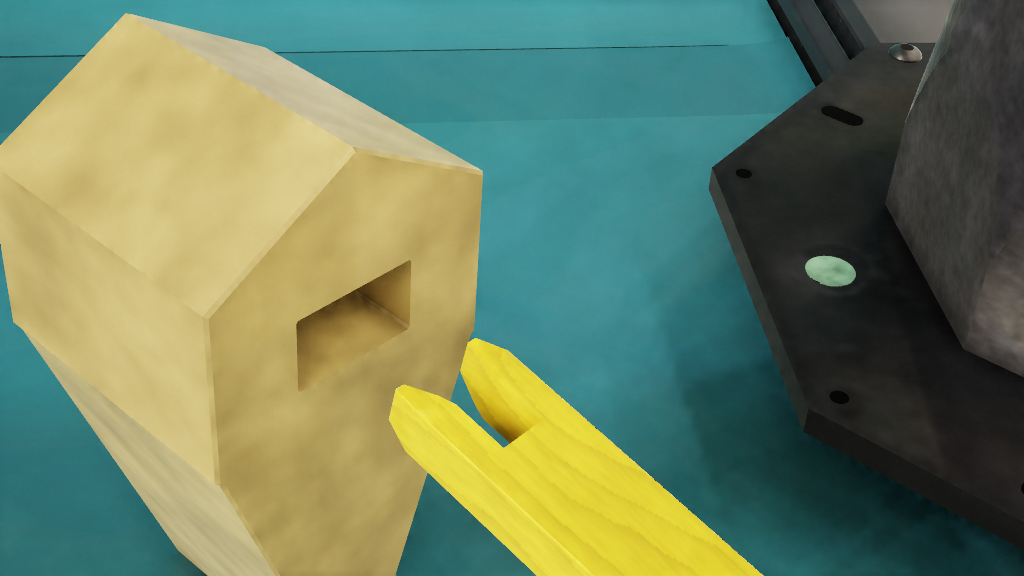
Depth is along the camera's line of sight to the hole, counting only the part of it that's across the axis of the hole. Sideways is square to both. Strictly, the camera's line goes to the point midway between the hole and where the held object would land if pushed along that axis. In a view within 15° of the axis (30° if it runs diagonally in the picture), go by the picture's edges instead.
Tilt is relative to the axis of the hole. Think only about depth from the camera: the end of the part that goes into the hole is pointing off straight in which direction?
Toward the camera
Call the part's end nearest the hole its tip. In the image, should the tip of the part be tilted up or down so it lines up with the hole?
down
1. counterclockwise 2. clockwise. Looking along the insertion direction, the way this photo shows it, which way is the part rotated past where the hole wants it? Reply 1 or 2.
1
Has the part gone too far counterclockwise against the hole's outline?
Yes
